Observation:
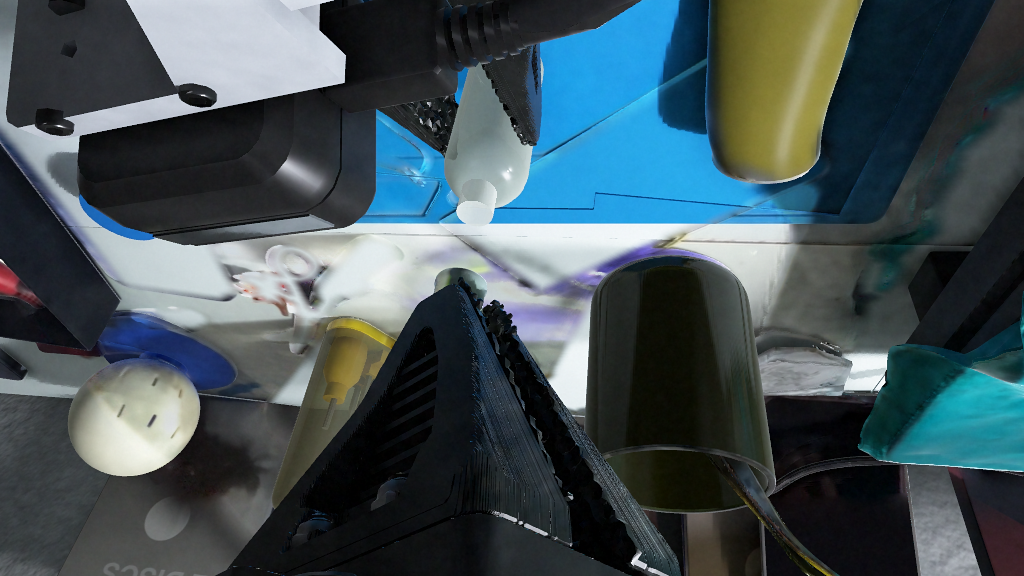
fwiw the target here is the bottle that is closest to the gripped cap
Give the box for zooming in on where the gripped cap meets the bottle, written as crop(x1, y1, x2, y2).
crop(400, 160, 570, 330)
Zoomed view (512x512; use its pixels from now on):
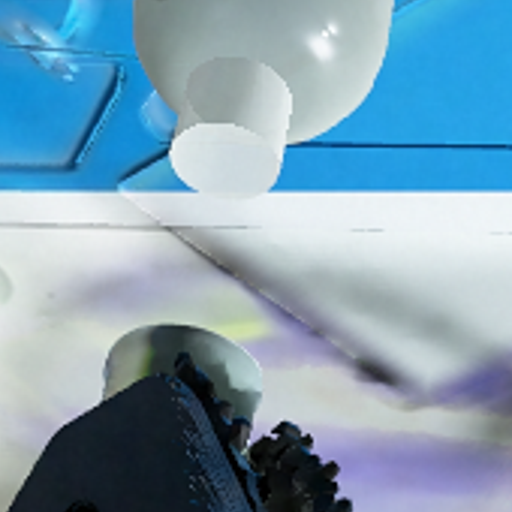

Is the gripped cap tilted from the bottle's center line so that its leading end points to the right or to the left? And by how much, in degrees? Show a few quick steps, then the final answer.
Leading end at (184, 373)
10 mm back along its center line: (166, 461)
If it were straight, that would be at (166, 461)
The difference has a component of 0.3 px to the right
At about 11.21 px/mm, that's 0.3 / 11.21 = 0.0 mm
Its tail end leans asin(0.0 / 10) = 0° that way
Answer: 0°

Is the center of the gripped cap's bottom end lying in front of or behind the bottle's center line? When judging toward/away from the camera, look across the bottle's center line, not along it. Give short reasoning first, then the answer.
Leading end at (184, 373), bottle at (224, 162)
Gap along the axis ≈ 21.9 mm
Pushed straight on, it lands at (221, 199)
Its miss has a component of 36.6 px away from the viewer
Scale that way ≈ 6.8 px/mm
Offset = 36.6 / 6.8 = 5.4 mm
Answer: Behind

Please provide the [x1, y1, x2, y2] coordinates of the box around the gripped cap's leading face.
[106, 322, 264, 420]

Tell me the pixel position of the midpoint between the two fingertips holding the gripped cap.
(184, 443)

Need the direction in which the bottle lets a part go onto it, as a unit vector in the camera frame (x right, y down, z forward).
[0.12, -0.80, 0.59]
